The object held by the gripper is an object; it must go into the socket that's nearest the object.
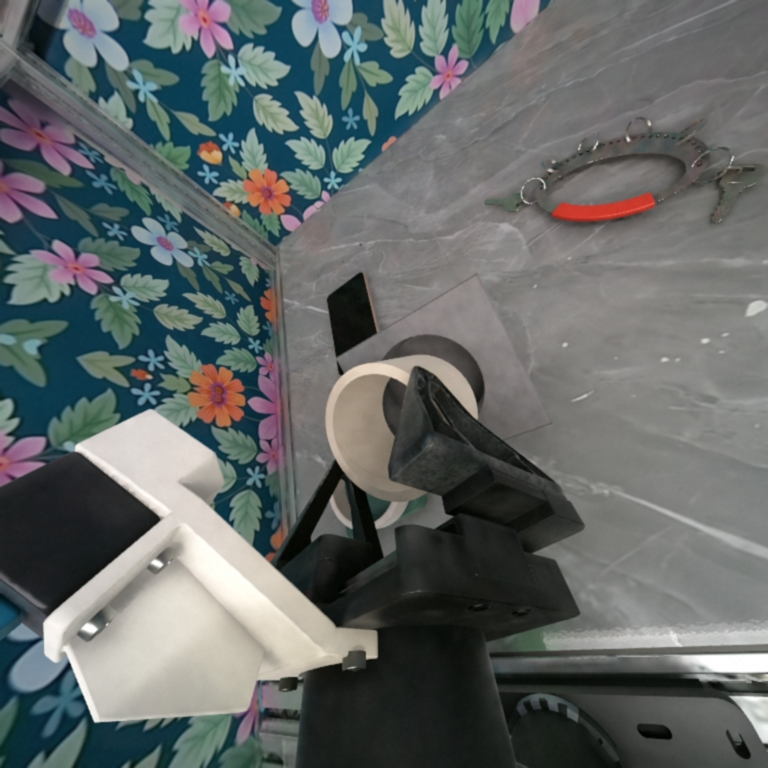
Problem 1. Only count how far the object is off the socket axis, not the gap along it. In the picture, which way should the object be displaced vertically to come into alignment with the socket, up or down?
Up
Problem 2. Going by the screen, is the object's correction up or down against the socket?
The correction is up on the screen.
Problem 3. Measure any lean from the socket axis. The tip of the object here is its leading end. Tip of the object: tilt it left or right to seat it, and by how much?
Left by 13°
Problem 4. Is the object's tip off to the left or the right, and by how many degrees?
The right, 13°
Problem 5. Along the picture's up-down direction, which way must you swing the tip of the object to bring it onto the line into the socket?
Upward
